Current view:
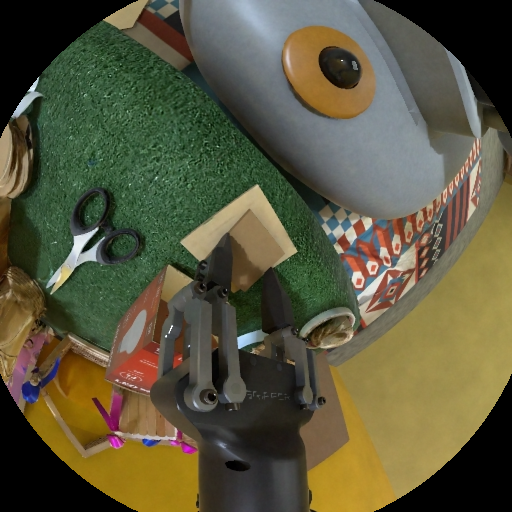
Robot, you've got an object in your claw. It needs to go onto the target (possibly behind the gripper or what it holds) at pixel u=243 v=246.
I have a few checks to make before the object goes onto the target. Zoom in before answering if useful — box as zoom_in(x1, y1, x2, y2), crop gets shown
zoom_in(180, 100, 380, 300)
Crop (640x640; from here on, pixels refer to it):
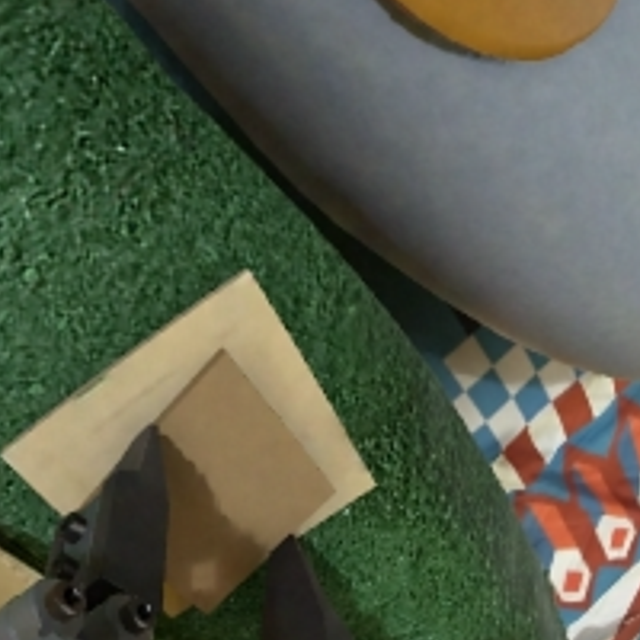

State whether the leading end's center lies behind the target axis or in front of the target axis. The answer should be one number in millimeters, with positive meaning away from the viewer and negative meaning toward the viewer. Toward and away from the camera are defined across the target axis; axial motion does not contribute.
5.8

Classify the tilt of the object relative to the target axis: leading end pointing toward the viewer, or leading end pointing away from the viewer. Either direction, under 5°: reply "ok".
ok

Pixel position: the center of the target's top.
[204, 470]

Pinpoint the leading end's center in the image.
[211, 491]

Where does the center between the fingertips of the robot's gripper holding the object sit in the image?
[219, 482]

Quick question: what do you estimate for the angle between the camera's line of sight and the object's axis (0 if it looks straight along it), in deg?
32°

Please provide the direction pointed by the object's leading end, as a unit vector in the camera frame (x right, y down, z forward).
[-0.23, -0.51, 0.83]

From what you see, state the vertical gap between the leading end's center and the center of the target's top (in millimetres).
1.7 mm

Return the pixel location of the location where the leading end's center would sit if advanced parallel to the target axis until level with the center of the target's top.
[210, 487]

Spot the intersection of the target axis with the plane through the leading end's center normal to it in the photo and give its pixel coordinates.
[205, 473]
